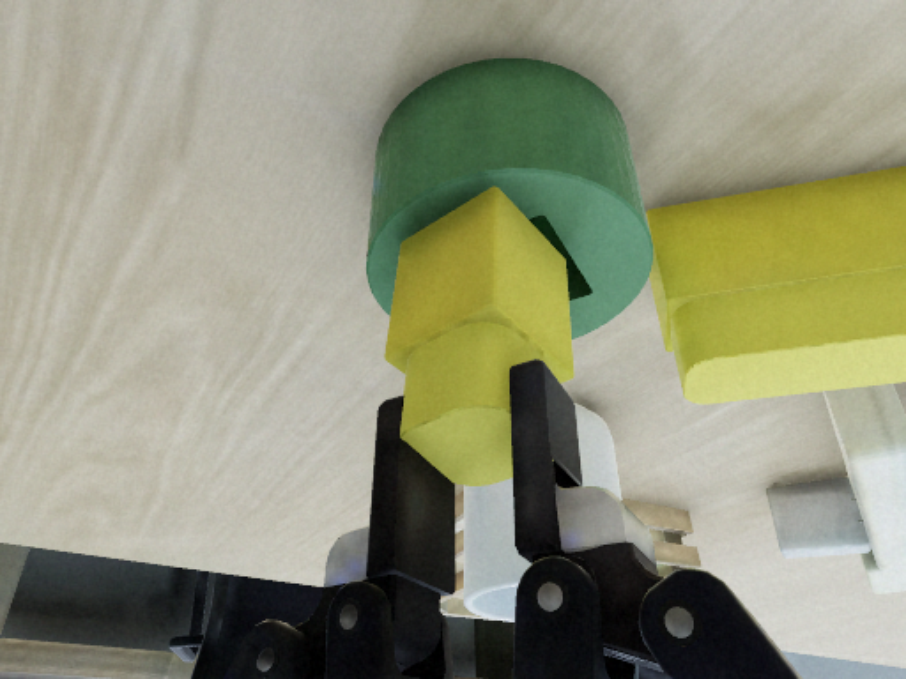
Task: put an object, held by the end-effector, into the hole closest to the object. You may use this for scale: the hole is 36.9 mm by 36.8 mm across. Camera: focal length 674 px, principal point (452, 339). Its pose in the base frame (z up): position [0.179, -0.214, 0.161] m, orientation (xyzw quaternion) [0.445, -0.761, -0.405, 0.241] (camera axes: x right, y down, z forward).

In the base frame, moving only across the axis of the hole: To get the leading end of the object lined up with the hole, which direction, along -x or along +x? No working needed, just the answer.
-x
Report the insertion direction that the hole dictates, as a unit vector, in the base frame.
[0.00, 0.00, -1.00]
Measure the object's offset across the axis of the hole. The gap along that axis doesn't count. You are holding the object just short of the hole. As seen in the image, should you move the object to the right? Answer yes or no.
Yes
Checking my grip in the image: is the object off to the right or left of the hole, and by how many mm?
Left, 6.2 mm
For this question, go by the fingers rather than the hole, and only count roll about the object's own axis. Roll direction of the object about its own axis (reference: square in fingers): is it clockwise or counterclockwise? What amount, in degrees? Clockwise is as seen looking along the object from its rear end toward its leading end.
11 degrees counterclockwise
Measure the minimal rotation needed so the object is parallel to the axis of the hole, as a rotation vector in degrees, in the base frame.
[0, -6, 0]
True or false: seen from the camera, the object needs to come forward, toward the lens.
False
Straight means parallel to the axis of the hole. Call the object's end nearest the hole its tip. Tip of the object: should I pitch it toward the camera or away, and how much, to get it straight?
Toward, 6°
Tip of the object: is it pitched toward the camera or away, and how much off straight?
Away, 6°
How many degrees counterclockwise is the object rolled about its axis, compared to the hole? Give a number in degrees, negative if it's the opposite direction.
11
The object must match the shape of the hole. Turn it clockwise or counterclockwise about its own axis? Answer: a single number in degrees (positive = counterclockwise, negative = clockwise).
-11
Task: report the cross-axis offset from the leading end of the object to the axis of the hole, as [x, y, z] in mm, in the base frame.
[-15.2, 0.0, 0.0]
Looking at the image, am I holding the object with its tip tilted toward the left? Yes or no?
No
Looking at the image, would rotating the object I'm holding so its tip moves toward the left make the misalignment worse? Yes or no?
No
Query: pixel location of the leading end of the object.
(483, 251)
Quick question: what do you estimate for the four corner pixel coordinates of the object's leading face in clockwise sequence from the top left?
(398, 243), (495, 183), (567, 260), (473, 308)
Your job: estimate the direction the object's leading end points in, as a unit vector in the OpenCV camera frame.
[0.05, -0.77, 0.63]
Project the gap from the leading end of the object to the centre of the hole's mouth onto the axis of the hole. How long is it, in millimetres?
2.0 mm
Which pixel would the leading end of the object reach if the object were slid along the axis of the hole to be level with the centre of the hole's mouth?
(483, 246)
